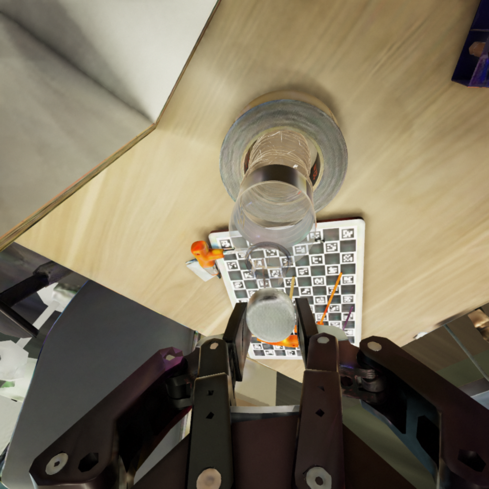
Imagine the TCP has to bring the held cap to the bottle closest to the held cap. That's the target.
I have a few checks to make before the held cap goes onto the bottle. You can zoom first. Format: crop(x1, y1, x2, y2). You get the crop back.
crop(220, 220, 340, 340)
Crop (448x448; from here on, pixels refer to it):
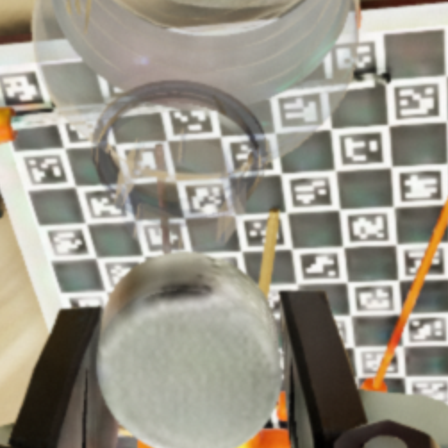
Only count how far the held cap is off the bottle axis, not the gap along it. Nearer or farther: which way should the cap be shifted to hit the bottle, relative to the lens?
Nearer
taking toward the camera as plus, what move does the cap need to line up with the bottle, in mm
+2.2 mm
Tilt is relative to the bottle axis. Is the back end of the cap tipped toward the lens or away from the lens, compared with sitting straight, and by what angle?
Toward the lens, 21°
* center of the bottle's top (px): (180, 208)
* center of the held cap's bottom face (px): (189, 334)
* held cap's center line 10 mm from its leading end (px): (186, 369)
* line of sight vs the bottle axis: 43°
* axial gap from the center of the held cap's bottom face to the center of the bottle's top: 24.2 mm
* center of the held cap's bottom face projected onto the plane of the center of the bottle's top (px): (198, 220)
